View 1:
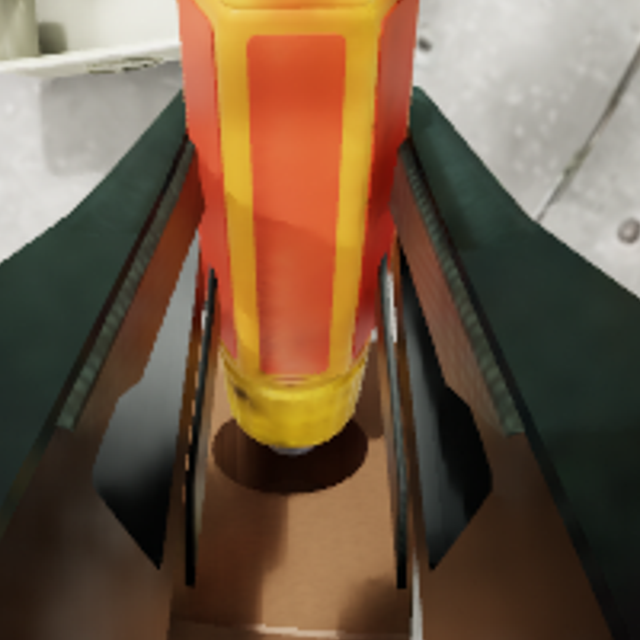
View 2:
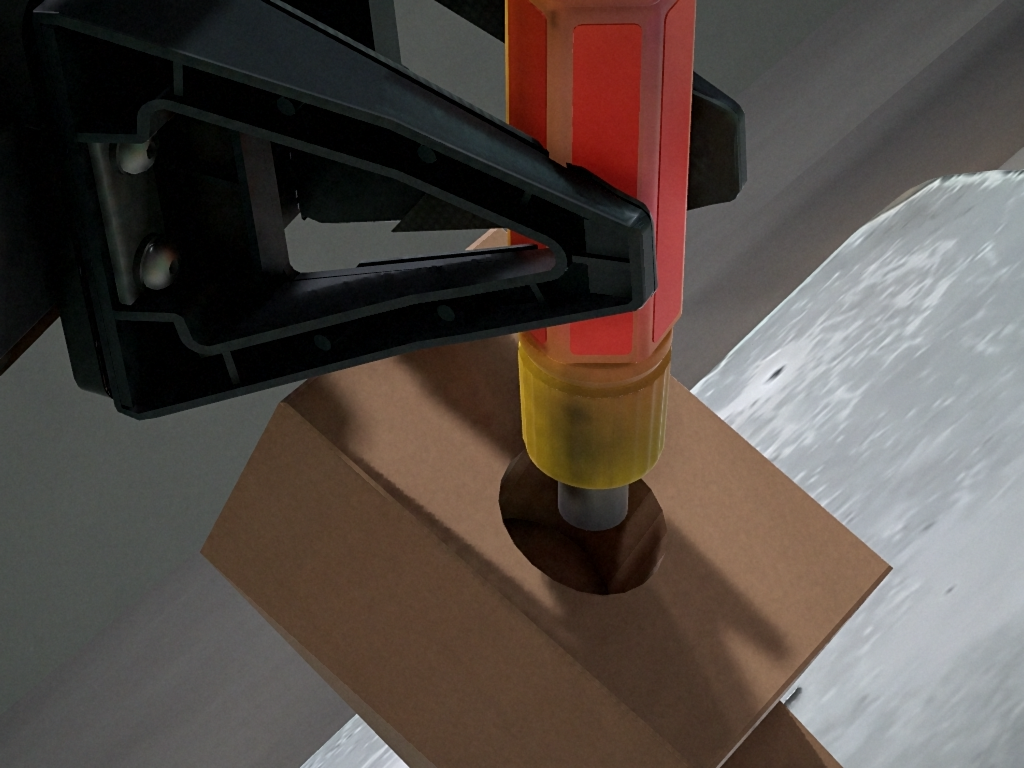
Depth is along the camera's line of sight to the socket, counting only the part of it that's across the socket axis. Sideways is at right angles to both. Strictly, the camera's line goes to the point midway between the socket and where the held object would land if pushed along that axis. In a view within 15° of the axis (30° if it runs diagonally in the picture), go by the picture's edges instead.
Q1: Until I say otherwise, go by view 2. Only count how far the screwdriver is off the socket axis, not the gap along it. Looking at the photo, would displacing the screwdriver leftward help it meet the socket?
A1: Yes
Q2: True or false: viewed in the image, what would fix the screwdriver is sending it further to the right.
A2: False
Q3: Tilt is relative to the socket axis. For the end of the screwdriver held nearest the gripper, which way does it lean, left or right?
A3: left
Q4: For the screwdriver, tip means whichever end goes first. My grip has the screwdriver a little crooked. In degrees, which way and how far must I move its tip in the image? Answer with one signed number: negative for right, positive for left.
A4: 24°
